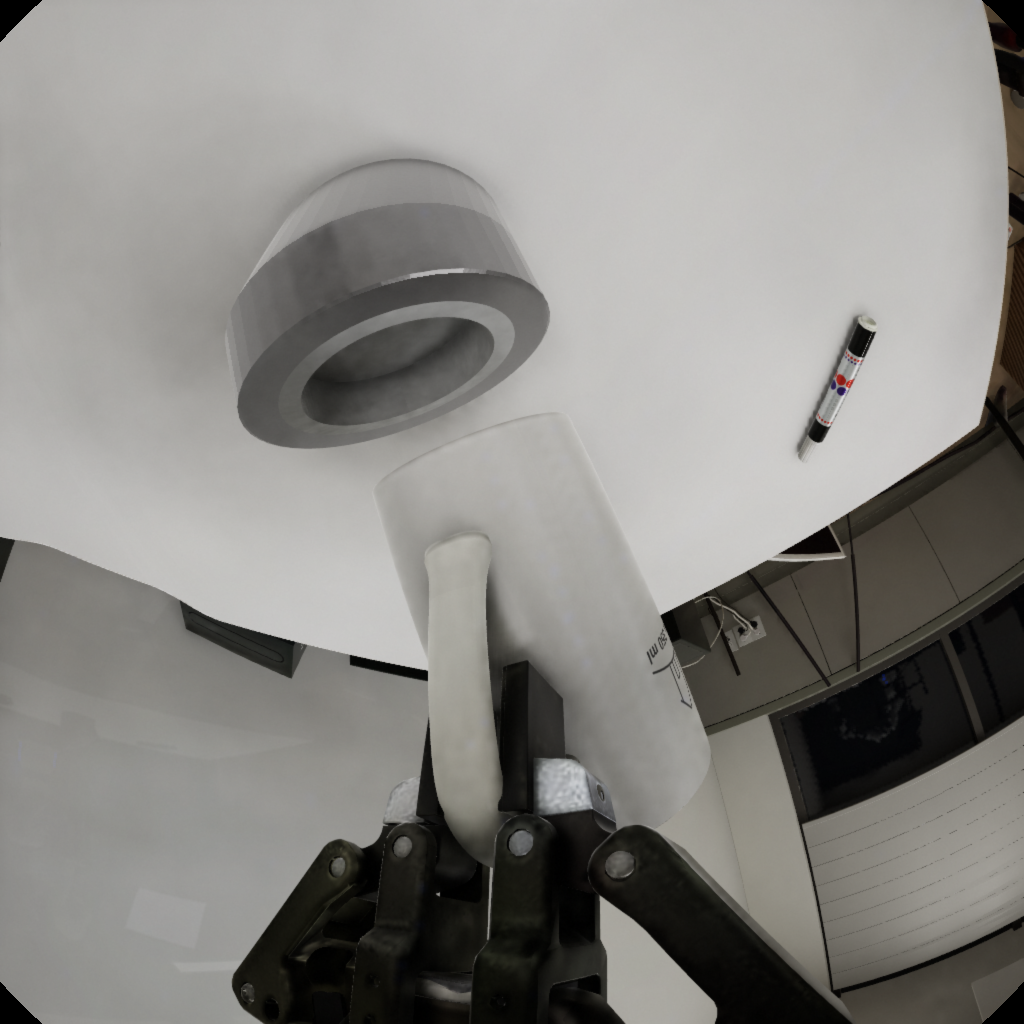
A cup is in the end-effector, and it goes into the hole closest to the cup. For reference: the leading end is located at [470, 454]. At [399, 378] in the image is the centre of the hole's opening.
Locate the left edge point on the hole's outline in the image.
[307, 416]

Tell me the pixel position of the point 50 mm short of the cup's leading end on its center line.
[525, 593]

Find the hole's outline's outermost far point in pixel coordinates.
[414, 410]

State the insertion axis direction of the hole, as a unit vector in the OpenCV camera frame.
[-0.37, -0.92, 0.09]

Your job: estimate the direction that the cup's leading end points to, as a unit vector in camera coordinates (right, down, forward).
[-0.37, -0.93, 0.01]

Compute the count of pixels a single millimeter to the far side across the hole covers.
1.2

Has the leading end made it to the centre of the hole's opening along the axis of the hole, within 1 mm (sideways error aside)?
no

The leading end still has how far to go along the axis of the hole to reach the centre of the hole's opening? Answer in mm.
37.1 mm

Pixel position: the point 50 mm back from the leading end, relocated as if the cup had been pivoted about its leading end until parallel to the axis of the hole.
[526, 595]

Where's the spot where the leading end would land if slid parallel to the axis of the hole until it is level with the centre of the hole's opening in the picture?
[433, 360]

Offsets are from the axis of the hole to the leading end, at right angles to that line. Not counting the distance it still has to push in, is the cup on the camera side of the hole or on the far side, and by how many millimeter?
On the camera side, 3.7 mm.

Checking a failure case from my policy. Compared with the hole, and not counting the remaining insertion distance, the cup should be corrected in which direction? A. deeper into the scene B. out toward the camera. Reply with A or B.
A

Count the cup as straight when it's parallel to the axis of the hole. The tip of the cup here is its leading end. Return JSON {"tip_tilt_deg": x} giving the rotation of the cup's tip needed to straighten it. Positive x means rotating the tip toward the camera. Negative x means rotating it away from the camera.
{"tip_tilt_deg": -5}

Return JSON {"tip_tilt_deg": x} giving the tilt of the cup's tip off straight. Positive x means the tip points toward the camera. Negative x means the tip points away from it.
{"tip_tilt_deg": 5}

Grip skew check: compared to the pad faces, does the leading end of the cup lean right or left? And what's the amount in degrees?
0°

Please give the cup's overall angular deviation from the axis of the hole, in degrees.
5°
